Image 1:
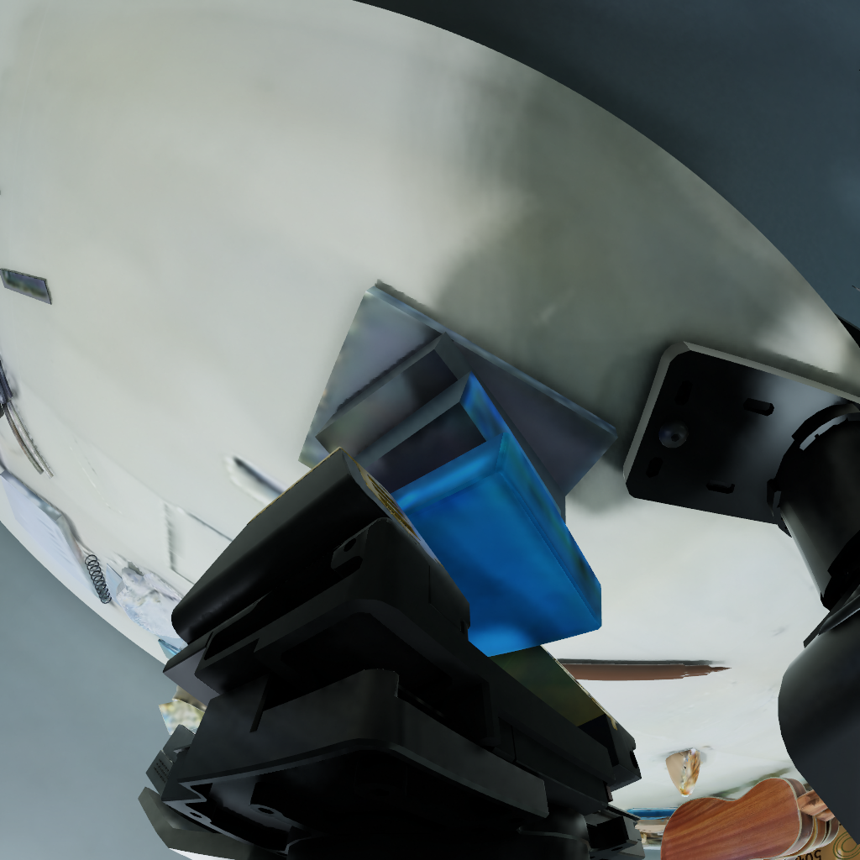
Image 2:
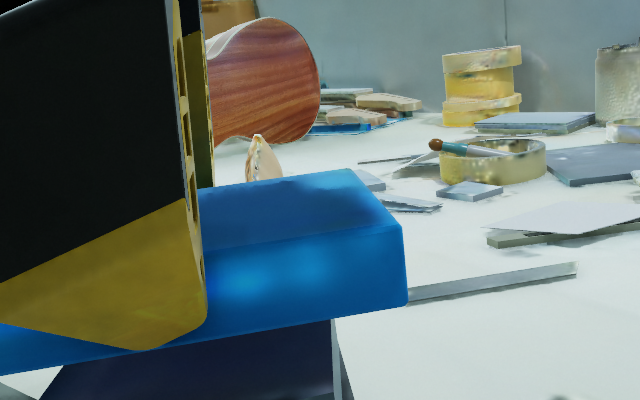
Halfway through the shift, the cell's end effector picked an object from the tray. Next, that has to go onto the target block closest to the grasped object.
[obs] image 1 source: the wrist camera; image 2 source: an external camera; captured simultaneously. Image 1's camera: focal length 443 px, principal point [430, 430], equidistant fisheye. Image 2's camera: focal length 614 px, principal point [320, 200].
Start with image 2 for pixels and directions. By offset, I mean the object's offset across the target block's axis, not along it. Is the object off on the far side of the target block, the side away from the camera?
Yes

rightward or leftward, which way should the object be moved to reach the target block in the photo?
leftward
